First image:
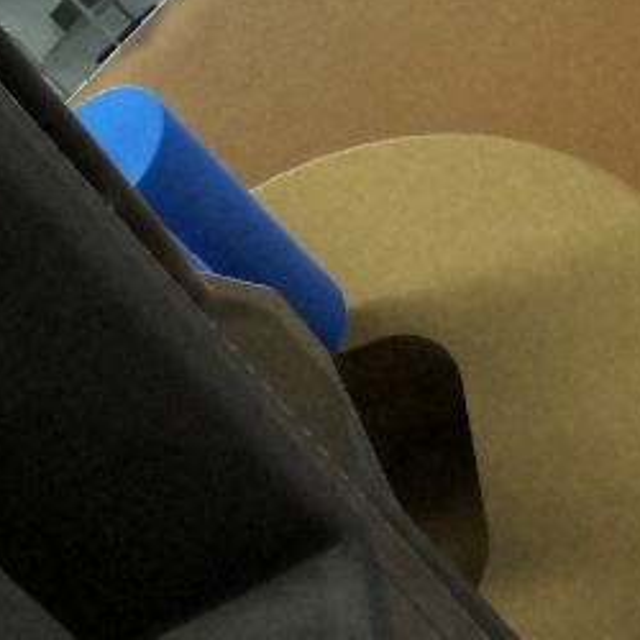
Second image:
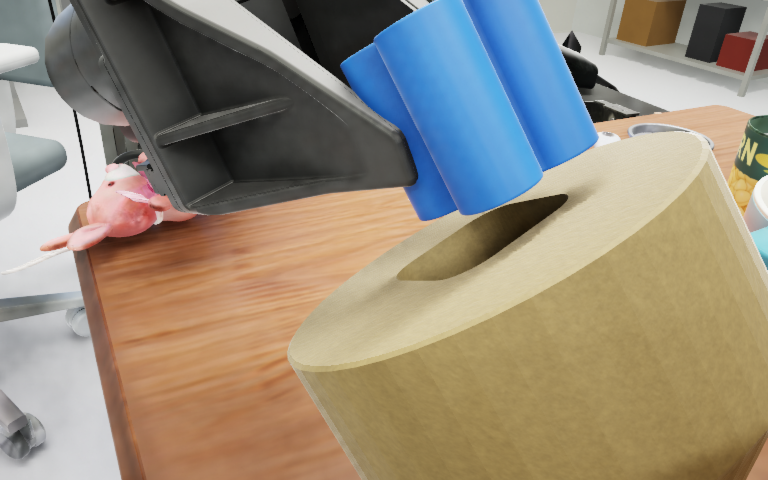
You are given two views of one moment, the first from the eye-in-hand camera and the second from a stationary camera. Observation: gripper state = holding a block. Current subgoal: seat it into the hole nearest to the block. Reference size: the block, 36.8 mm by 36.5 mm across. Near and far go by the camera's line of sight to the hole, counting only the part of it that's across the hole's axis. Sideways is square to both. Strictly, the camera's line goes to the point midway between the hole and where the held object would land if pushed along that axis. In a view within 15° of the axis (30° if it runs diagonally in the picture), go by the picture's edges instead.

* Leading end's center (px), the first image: (225, 418)
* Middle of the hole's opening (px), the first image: (330, 498)
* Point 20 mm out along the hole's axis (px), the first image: (242, 429)
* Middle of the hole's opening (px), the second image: (477, 238)
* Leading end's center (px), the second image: (505, 180)
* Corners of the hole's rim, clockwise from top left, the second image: (383, 280), (491, 207), (586, 188), (458, 280)
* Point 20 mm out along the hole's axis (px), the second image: (437, 164)
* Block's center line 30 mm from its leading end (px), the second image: (446, 58)
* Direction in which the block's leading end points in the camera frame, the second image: [0.46, 0.87, 0.19]
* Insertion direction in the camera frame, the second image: [0.49, 0.86, 0.15]
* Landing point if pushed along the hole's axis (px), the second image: (524, 217)
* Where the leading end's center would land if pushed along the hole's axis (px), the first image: (266, 451)

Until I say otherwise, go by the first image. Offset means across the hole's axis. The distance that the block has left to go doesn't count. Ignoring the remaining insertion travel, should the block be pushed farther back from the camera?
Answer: No.

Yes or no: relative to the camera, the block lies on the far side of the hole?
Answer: Yes

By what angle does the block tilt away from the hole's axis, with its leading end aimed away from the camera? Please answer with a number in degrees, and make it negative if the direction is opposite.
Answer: -2.3

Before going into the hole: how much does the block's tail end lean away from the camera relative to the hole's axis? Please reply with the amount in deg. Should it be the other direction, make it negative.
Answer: 2.3

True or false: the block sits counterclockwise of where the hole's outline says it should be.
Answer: True.

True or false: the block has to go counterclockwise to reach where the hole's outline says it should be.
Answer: False.

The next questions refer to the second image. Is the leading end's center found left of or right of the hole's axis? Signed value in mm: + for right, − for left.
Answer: 11.8
